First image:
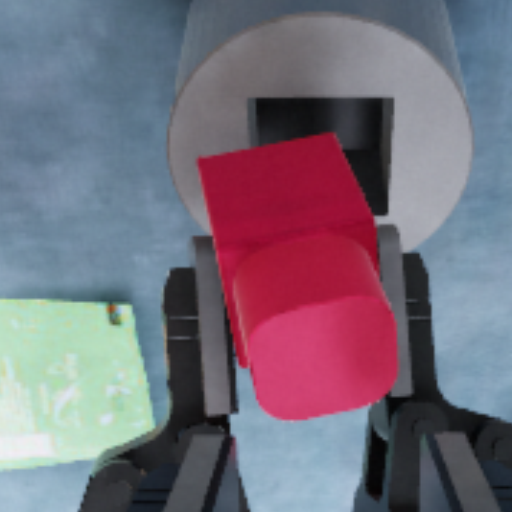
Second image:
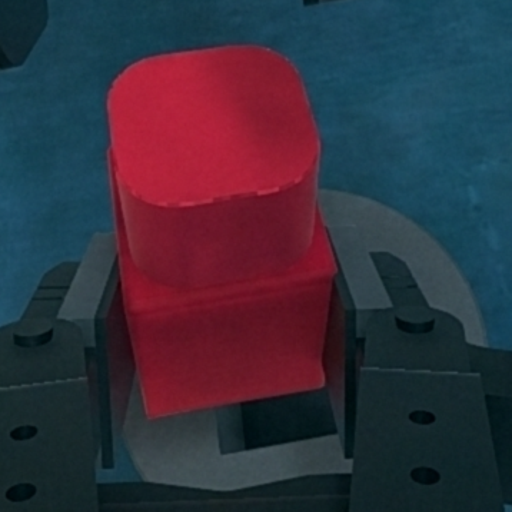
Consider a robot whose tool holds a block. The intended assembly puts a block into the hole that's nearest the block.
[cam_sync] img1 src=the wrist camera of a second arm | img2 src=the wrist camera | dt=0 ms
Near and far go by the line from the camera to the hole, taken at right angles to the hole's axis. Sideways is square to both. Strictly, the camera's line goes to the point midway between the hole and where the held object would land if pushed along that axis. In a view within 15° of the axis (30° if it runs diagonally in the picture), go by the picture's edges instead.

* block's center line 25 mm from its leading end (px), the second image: [218, 249]
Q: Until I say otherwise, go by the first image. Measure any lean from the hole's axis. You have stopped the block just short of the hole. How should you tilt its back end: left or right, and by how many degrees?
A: Left, 11°
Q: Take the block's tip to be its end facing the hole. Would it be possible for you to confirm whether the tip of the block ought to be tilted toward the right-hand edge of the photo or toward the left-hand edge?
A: It ought to be tilted toward the right-hand edge.
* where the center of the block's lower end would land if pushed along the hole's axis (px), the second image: [242, 359]
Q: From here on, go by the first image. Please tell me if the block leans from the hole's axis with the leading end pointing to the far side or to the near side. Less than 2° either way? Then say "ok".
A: far side
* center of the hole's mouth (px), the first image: [320, 160]
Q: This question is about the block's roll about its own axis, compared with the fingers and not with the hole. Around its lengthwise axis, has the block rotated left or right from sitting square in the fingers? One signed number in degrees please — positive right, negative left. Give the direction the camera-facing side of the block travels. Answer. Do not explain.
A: -9
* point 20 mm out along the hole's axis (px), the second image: [280, 312]
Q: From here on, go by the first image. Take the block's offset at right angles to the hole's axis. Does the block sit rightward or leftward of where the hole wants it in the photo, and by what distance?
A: Leftward, 11.0 mm
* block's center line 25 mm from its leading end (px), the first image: [294, 264]
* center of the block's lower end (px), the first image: [274, 204]
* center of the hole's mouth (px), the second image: [295, 351]
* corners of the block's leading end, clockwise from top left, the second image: [129, 265], [287, 239], [325, 387], [147, 421]
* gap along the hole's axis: 18.7 mm
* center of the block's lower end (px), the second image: [222, 323]
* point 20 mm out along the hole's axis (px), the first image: [322, 209]
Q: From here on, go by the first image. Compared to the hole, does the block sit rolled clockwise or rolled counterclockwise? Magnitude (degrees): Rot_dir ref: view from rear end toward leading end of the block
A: 4° counterclockwise
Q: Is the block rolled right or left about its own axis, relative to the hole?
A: left
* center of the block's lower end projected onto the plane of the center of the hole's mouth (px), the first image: [276, 158]
